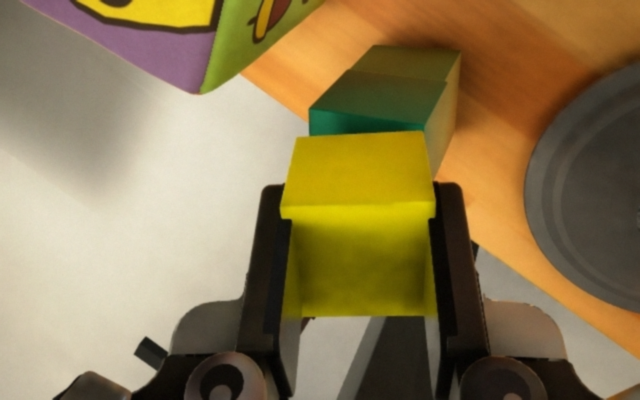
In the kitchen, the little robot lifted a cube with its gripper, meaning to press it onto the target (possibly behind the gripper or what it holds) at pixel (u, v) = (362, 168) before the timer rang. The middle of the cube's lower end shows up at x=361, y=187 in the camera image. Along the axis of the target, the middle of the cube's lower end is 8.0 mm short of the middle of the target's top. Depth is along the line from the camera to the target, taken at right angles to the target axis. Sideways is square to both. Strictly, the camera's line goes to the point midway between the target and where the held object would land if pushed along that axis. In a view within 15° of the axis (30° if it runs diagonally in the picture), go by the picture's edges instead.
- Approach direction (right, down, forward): [0.37, -0.52, 0.77]
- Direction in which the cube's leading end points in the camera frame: [0.07, -0.56, 0.83]
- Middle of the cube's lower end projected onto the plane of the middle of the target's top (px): x=371, y=171
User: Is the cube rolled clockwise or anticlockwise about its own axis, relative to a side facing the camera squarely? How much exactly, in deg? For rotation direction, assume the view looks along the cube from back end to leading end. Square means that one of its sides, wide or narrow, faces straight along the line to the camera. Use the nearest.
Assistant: Anticlockwise, 3 deg
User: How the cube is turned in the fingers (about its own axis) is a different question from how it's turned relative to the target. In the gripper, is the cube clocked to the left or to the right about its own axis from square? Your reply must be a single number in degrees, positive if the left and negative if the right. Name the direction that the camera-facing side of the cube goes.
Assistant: 1
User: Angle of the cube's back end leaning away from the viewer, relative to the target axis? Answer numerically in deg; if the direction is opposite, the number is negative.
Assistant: -8
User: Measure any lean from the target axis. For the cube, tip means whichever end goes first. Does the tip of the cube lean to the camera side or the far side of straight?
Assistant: It leans to the far side, by 8°.
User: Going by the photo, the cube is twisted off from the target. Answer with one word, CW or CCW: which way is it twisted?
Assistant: CCW
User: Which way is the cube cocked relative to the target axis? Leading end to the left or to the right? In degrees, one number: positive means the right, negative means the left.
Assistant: -16
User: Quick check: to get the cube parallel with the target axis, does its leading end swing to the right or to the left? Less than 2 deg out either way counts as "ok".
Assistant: Right
